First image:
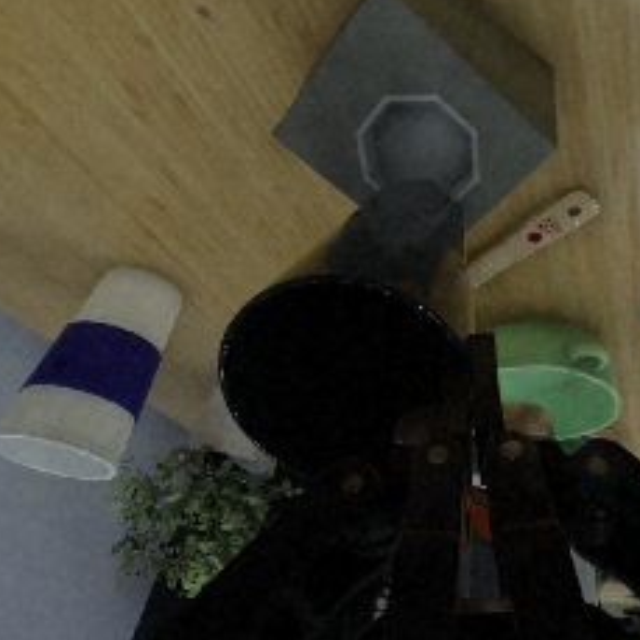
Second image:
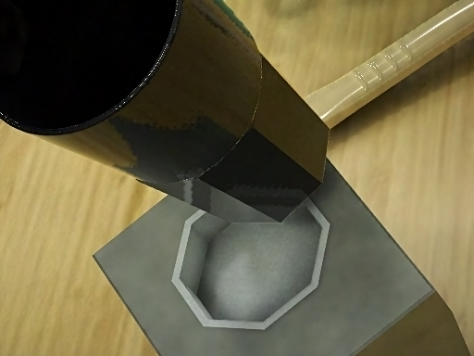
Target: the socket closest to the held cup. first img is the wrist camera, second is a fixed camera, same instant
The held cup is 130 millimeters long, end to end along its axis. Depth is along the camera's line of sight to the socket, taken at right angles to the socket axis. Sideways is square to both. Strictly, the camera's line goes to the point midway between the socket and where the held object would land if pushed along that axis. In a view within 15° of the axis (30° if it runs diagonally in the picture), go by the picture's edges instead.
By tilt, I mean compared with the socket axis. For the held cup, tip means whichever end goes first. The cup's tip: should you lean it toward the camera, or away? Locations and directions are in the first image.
toward
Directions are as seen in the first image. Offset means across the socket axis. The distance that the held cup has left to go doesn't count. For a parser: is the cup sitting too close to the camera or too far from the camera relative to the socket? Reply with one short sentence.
It is too far from the camera.
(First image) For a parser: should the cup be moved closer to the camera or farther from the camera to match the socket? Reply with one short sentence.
It should be moved closer to the camera.
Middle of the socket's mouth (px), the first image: (417, 156)
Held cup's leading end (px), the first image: (414, 227)
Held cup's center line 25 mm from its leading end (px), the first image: (406, 247)
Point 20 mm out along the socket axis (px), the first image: (408, 173)
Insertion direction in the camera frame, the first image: [0.16, -0.55, 0.82]
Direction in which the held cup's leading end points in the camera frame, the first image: [0.11, -0.43, 0.90]
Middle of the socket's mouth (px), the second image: (249, 253)
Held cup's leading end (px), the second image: (267, 158)
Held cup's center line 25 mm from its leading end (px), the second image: (234, 135)
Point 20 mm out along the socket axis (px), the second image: (228, 229)
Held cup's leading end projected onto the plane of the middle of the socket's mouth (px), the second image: (276, 170)
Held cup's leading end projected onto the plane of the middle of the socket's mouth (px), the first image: (418, 218)
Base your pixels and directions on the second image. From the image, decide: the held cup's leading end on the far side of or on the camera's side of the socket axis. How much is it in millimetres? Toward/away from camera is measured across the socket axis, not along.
20.4 mm to the far side
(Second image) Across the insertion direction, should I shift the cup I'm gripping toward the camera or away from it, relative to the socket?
I should shift it toward the camera.
